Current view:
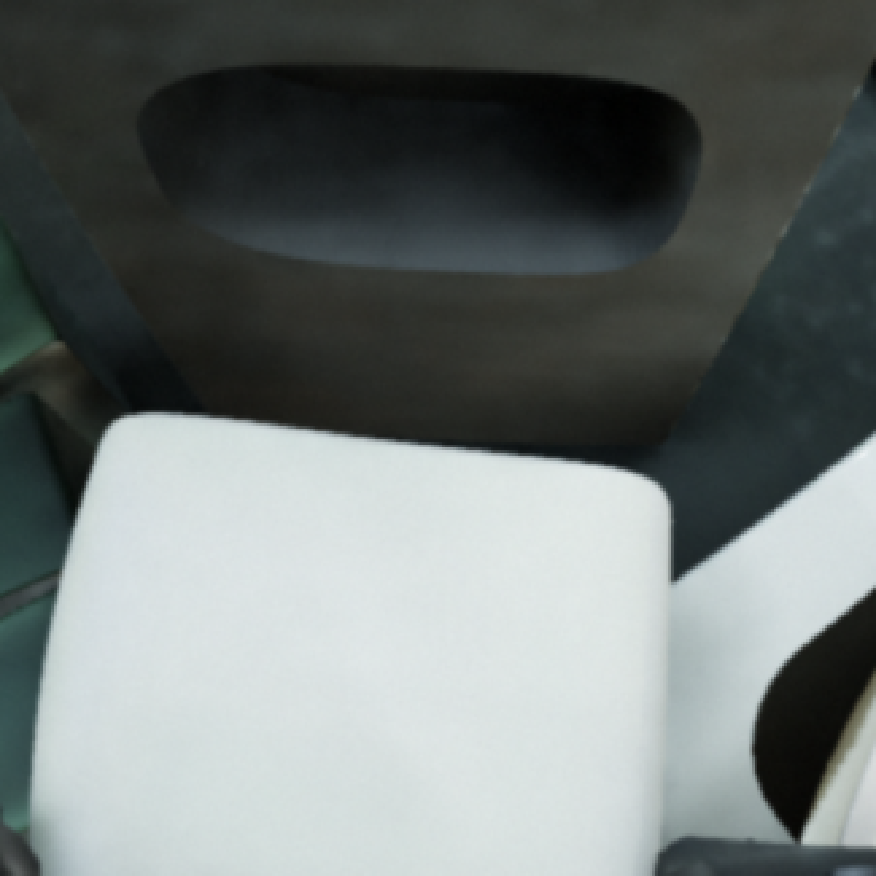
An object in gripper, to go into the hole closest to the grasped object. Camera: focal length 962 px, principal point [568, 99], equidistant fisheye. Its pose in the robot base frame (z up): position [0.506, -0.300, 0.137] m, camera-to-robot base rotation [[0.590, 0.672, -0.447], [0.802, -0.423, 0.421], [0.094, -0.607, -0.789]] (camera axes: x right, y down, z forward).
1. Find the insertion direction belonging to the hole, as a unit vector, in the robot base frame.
[-0.81, 0.59, 0.00]

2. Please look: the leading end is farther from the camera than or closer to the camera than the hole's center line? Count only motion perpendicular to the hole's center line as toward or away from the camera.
Farther

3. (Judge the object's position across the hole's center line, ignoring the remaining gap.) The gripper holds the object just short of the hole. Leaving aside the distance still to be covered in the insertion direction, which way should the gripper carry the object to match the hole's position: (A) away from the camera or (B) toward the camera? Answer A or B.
B

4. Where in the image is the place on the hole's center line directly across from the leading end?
[391, 466]

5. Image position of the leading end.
[384, 486]

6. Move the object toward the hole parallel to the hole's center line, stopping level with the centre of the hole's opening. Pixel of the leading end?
[406, 219]

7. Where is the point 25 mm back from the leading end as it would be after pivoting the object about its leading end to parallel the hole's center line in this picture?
[369, 812]

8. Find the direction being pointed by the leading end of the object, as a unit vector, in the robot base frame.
[-0.77, 0.64, -0.01]

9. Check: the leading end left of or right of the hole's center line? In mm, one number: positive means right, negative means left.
-0.4

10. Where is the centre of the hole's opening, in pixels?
[414, 184]

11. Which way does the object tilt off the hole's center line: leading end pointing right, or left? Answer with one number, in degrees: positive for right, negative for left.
+4

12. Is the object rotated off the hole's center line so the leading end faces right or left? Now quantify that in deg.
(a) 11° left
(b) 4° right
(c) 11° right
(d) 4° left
b

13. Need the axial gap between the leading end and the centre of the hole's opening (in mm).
23.6 mm

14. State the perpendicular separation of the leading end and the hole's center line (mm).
5.9 mm
